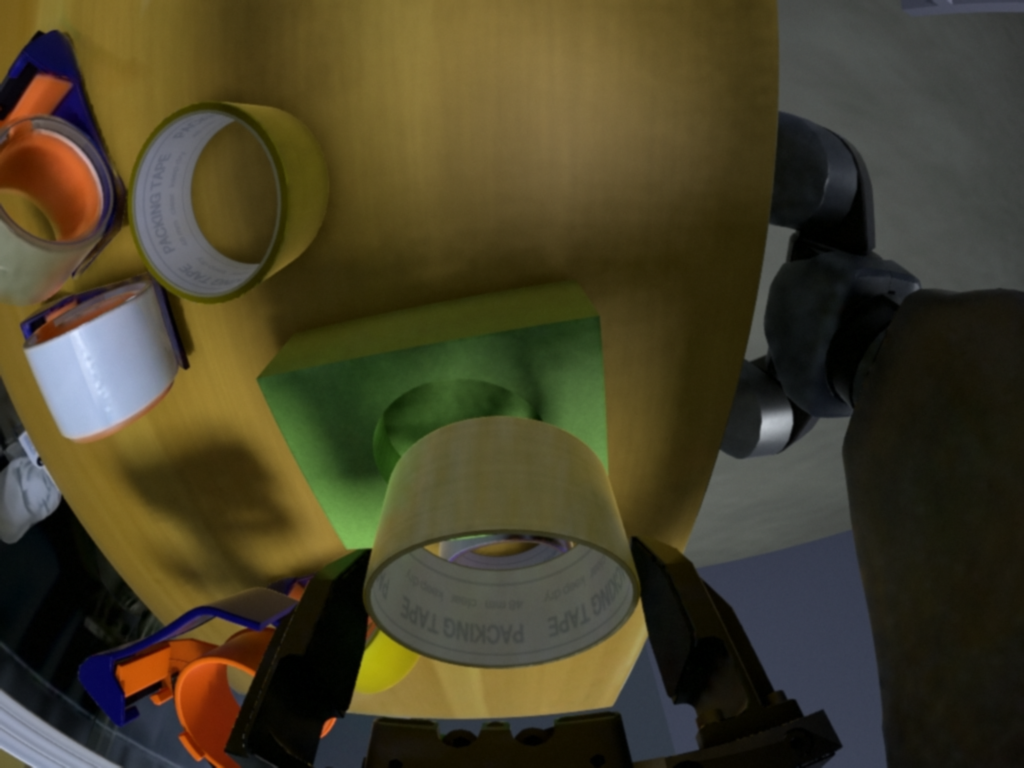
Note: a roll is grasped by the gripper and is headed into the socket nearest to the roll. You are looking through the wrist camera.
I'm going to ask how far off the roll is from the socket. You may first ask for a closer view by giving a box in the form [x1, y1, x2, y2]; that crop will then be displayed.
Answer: [240, 208, 800, 768]
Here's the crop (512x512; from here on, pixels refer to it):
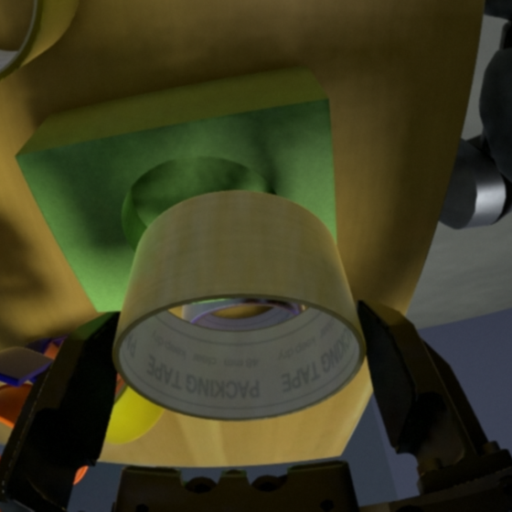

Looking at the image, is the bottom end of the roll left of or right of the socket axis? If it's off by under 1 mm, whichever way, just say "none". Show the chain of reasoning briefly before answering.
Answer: Leading end at [237, 274], socket at [202, 227]
Gap along the axis ≈ 45.4 mm
Pushed straight in, it lands at [233, 205]
Its miss has a component of 31.2 px right
Scale that way ≈ 2.05 px/mm
Offset = 31.2 / 2.05 = 15.2 mm
So: Right

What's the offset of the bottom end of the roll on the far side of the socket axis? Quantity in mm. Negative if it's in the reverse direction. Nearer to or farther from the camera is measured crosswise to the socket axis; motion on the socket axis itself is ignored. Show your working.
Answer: Leading end at [237, 274], socket at [202, 227]
Gap along the axis ≈ 45.4 mm
Pushed straight in, it lands at [233, 205]
Its miss has a component of 22.2 px toward the camera
Scale that way ≈ 1.61 px/mm
Offset = 22.2 / 1.61 = 13.8 mm
So: -13.8

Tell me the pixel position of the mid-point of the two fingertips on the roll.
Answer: [236, 310]

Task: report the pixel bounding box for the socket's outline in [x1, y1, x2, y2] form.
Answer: [122, 155, 283, 283]

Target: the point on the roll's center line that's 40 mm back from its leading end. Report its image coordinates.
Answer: [239, 360]

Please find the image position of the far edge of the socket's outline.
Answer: [204, 283]

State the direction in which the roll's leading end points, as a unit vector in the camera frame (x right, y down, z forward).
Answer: [-0.04, -0.50, 0.87]

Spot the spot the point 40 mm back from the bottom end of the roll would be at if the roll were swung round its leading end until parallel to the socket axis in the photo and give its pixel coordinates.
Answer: [241, 360]

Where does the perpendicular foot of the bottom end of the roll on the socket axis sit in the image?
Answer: [199, 296]

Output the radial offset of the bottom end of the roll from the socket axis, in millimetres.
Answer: 20.5 mm
